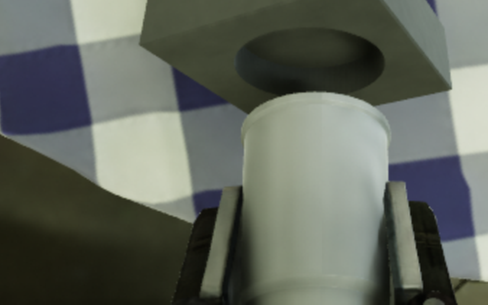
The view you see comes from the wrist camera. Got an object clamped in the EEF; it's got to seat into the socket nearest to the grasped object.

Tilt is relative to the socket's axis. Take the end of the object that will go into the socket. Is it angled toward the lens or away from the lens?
Away from the lens
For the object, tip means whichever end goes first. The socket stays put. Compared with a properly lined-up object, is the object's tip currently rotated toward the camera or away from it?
The tip is rotated 10° away from the camera.
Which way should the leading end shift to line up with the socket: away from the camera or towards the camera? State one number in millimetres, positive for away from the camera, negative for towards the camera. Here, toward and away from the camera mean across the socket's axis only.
-1.3
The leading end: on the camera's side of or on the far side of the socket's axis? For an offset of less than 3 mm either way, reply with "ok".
ok
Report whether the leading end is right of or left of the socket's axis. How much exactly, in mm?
right, 2.0 mm
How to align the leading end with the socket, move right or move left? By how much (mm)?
left, 2.0 mm
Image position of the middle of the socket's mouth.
[309, 66]
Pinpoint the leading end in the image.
[316, 134]
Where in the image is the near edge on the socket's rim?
[309, 27]
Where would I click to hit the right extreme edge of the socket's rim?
[384, 66]
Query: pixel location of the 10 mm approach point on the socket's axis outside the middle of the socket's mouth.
[309, 95]
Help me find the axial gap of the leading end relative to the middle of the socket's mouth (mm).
22.4 mm
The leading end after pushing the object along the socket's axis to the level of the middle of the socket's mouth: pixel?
[316, 68]
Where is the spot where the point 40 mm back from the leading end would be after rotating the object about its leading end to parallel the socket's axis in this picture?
[315, 275]
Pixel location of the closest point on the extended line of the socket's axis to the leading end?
[309, 132]
